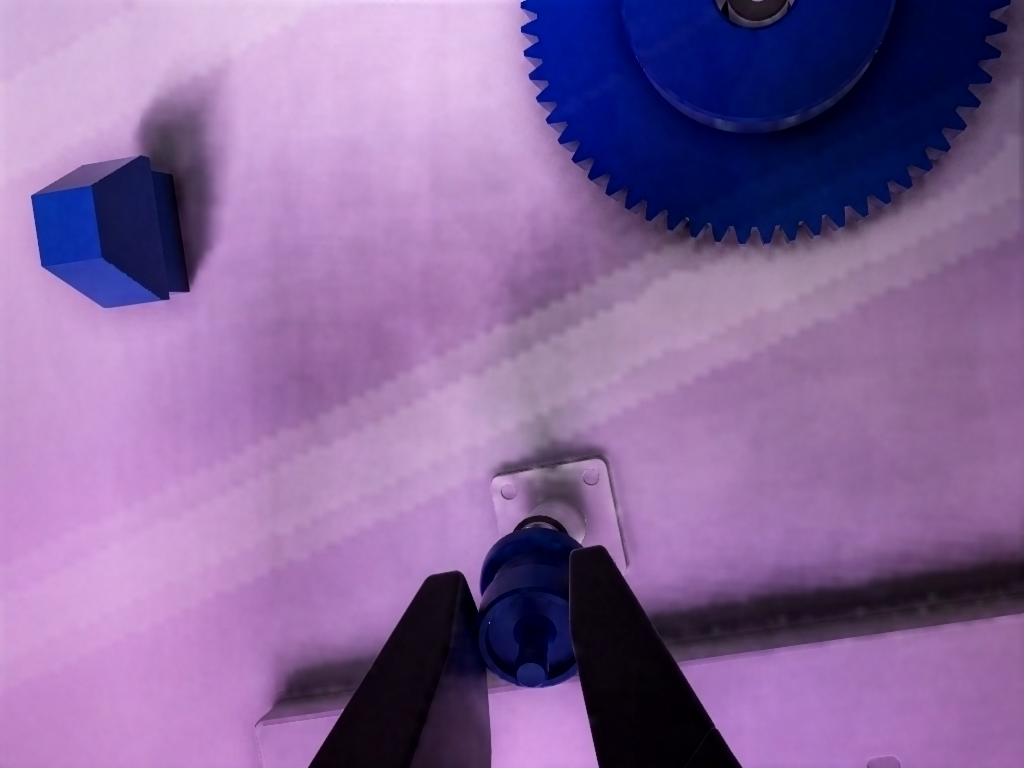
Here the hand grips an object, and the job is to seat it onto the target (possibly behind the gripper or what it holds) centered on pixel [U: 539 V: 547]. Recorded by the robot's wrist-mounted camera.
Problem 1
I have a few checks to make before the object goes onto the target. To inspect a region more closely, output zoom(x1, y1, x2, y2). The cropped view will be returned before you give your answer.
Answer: zoom(430, 470, 680, 720)
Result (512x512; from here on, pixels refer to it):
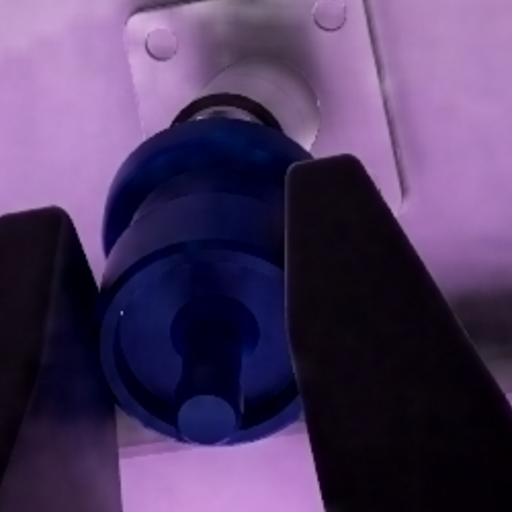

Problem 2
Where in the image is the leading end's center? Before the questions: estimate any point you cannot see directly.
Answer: x=222, y=217

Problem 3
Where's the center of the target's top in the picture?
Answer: x=225, y=158

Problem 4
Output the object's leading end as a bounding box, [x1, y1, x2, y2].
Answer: [105, 113, 340, 318]

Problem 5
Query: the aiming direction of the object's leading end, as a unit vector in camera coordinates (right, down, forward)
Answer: [0.06, -0.34, 0.94]

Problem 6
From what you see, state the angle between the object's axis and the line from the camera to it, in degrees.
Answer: 29°

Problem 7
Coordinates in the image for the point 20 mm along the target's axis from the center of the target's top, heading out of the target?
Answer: x=164, y=230

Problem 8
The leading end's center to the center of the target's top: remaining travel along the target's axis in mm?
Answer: 8 mm

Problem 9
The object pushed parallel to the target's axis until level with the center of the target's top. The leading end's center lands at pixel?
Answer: x=244, y=188

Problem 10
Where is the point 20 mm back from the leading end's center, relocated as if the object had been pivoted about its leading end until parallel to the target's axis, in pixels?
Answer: x=157, y=302

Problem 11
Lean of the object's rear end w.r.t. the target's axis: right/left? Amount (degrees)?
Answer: right, 8°

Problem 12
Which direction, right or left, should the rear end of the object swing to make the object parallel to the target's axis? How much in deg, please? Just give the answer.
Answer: left, 8°

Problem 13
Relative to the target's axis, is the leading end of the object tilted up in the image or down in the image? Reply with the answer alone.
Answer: up

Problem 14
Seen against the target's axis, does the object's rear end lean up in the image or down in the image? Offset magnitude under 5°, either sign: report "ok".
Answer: down
